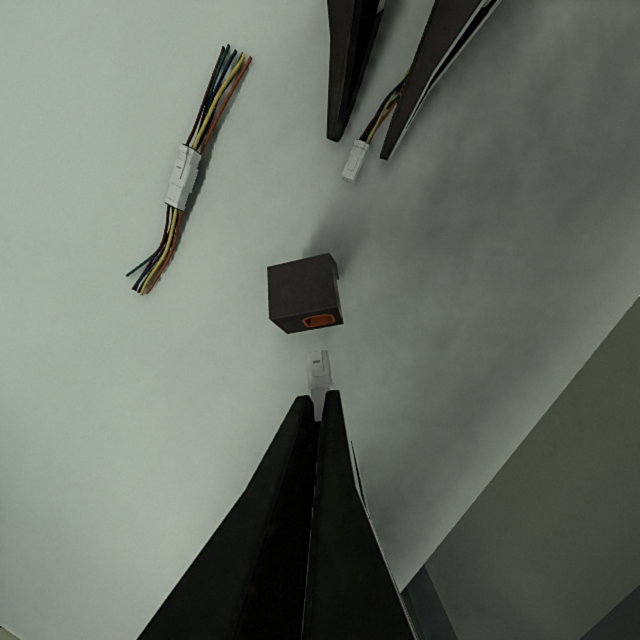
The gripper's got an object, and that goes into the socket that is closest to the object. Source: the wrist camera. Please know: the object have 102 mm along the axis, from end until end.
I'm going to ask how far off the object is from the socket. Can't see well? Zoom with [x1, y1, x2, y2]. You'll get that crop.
[250, 300, 360, 410]
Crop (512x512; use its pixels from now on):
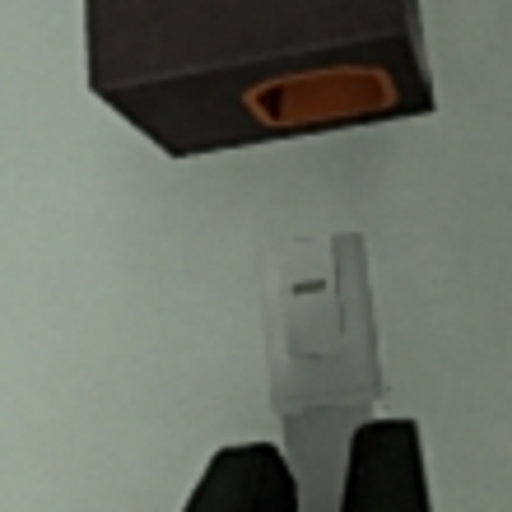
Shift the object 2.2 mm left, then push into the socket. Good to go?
Not yet. That move goes the wrong way. Shift the object 2.2 mm right. Then slide it straight in.
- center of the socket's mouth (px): [322, 98]
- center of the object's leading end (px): [315, 247]
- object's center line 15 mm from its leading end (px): [334, 418]
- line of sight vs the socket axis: 69.0 degrees
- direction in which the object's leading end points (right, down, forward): [-0.11, -0.93, 0.34]
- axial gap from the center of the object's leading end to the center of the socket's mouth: 14.3 mm
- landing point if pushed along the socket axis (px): [299, 101]
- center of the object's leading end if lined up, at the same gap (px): [339, 244]
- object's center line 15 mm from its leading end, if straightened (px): [334, 418]
